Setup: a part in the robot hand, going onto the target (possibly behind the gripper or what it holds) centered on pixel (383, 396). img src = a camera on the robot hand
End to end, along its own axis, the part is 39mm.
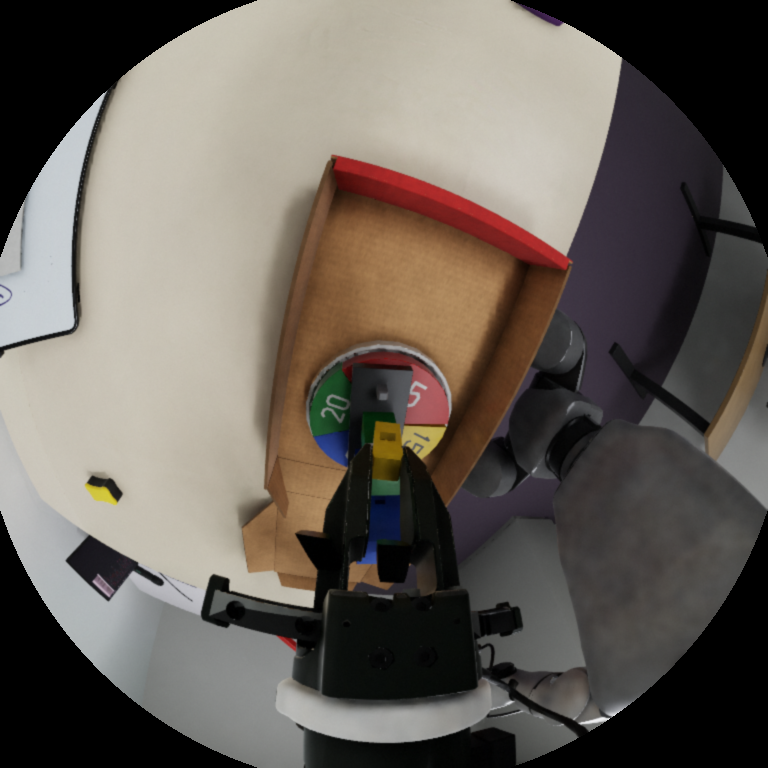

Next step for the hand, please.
Swing the part's rear end 4 degrees right and 13 degrees away from the camera, pivoting on its leading end. Shift the part 2.1 mm right and 10.2 mm toward the camera. Then slide it straight on.

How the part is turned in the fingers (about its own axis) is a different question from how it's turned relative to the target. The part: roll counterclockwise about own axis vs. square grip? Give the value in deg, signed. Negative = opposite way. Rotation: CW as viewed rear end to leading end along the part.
-1

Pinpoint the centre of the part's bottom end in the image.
(386, 433)

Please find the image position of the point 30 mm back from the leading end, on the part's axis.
(386, 459)

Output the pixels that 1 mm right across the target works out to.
1.6

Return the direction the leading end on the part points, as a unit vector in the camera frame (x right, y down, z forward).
[0.01, -0.26, 0.96]

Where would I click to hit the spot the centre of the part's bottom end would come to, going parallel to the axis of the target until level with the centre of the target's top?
(382, 410)
